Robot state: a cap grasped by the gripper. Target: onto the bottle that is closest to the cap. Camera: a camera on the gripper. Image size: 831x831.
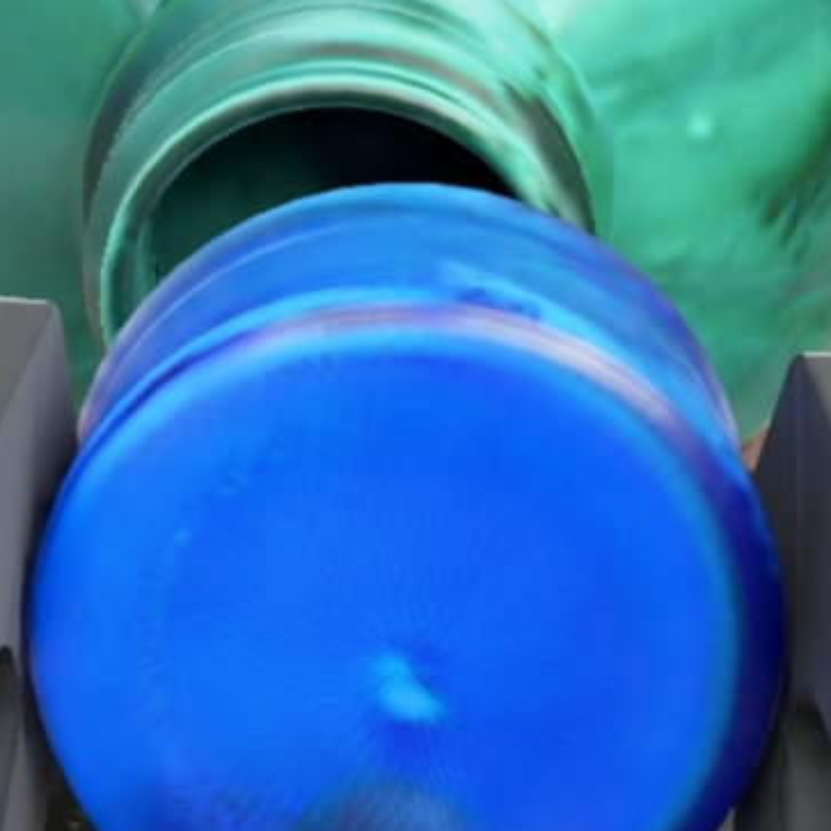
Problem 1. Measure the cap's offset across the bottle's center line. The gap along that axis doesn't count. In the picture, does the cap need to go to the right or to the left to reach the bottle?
It needs to go to the left.

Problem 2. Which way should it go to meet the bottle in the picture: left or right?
Left

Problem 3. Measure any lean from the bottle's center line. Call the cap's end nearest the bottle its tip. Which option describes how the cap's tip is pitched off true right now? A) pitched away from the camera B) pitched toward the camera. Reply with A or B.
A

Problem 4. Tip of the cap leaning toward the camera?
No

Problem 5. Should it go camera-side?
Yes.
